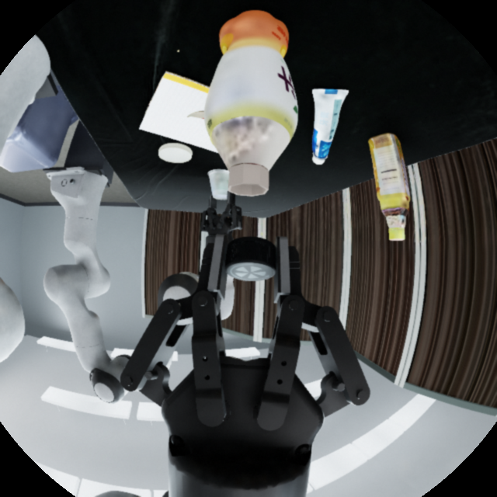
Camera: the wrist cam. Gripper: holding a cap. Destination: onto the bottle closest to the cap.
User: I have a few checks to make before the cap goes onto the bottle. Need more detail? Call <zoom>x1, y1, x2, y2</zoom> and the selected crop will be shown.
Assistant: <zoom>190, 170, 320, 300</zoom>
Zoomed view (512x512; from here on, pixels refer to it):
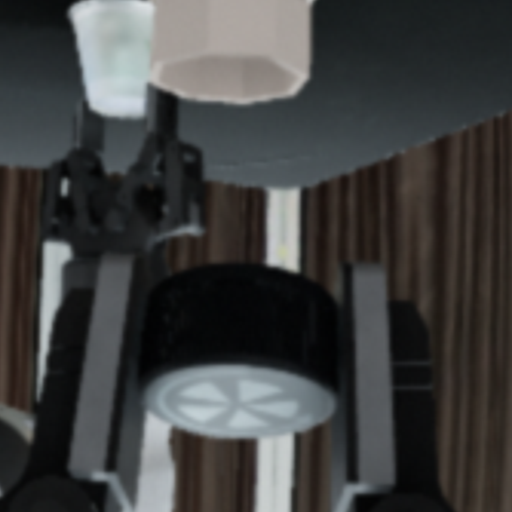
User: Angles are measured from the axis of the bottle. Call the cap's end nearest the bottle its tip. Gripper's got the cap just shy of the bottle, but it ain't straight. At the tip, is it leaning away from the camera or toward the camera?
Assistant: Away
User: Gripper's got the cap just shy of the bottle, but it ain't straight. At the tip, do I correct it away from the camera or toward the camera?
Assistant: Toward
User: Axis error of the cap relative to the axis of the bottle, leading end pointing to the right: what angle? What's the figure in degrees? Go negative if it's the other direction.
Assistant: 1
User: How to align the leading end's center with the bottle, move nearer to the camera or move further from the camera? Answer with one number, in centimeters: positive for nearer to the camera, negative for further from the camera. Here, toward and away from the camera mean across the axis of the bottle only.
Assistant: 0.96
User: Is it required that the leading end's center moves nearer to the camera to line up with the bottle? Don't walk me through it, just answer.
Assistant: Yes
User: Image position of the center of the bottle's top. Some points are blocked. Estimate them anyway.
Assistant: (227, 79)
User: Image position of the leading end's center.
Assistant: (241, 314)
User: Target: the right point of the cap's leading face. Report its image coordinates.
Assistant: (338, 319)
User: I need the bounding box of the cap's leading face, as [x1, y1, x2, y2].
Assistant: [145, 261, 338, 357]
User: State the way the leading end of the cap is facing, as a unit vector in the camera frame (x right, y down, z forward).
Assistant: [0.05, -0.87, 0.49]
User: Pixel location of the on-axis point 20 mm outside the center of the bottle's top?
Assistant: (222, 203)
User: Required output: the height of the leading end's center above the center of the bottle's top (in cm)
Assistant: 3.64 cm
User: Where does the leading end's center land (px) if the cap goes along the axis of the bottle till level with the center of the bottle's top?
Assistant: (248, 98)
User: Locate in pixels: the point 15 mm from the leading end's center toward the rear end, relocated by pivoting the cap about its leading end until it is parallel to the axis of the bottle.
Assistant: (238, 406)
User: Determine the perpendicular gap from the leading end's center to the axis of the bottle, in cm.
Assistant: 1.03 cm
